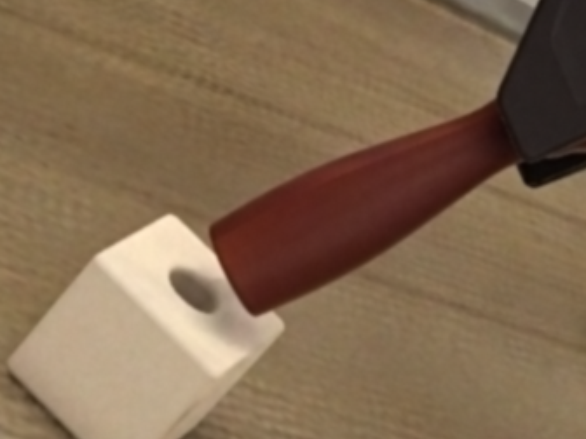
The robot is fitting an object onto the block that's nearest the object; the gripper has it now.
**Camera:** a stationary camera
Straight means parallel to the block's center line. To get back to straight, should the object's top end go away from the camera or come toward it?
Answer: Toward
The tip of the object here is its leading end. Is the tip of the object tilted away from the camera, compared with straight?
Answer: No
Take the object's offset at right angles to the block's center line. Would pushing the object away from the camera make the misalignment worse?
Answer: No
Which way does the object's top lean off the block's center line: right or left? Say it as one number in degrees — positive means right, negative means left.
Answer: +22
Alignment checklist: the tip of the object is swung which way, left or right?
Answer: left
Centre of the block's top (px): [196, 289]
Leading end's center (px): [230, 272]
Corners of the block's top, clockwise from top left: [95, 251], [172, 209], [289, 324], [222, 378]
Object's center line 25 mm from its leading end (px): [364, 205]
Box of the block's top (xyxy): [95, 209, 289, 378]
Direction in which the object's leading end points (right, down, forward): [-0.89, 0.44, 0.07]
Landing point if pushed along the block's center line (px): [204, 301]
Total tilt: 29 degrees
